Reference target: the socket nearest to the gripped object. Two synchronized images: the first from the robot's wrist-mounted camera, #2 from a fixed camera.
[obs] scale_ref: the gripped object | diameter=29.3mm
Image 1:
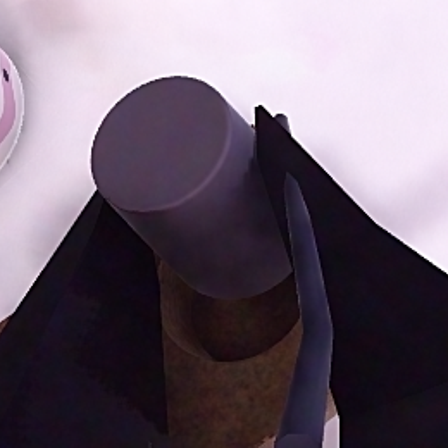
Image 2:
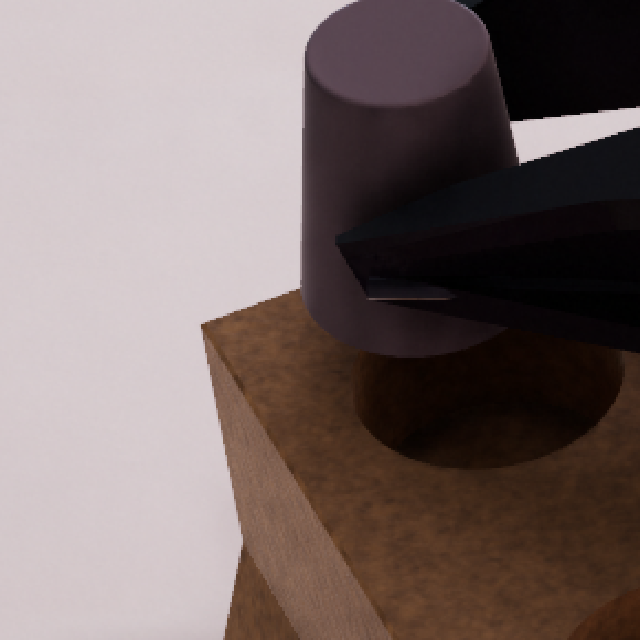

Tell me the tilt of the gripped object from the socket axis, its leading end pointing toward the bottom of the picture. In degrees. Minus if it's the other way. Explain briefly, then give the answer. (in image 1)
Leading end at [236, 224]
30 mm back along its center line: [170, 154]
If it were straight, that would be at [170, 150]
The difference has a component of 4.7 px toward the bottom of the picture
At about 5.95 px/mm, that's 4.7 / 5.95 = 0.8 mm
Its tail end leans asin(0.8 / 30) = 2° that way, so its leading end points toward the top of the picture
Answer: -2
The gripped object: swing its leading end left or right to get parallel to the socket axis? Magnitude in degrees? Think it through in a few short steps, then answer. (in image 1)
Leading end at [236, 224]
30 mm back along its center line: [170, 154]
If it were straight, that would be at [170, 150]
The difference has a component of 0.1 px right
At about 6.5 px/mm, that's 0.1 / 6.5 = 0.0 mm
Its tail end leans asin(0.0 / 30) = 0° that way
Answer: 0°
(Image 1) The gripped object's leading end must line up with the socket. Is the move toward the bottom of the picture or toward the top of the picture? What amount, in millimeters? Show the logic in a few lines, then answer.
Leading end at [236, 224], socket at [229, 281]
Gap along the axis ≈ 10.7 mm
Pushed straight in, it lands at [253, 242]
Its miss has a component of 35.6 px toward the top of the picture
Scale that way ≈ 4.55 px/mm
Offset = 35.6 / 4.55 = 7.8 mm
Answer: 7.8 mm down
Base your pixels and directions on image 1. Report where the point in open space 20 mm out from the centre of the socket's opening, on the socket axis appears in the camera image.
[190, 251]
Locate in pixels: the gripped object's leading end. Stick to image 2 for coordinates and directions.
[421, 274]
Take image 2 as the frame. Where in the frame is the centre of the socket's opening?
[486, 373]
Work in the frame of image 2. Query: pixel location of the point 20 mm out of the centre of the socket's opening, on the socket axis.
[470, 248]
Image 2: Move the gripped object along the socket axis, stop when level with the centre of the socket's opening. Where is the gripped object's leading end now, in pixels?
[431, 340]
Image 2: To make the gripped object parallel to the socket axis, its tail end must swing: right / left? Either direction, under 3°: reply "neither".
neither
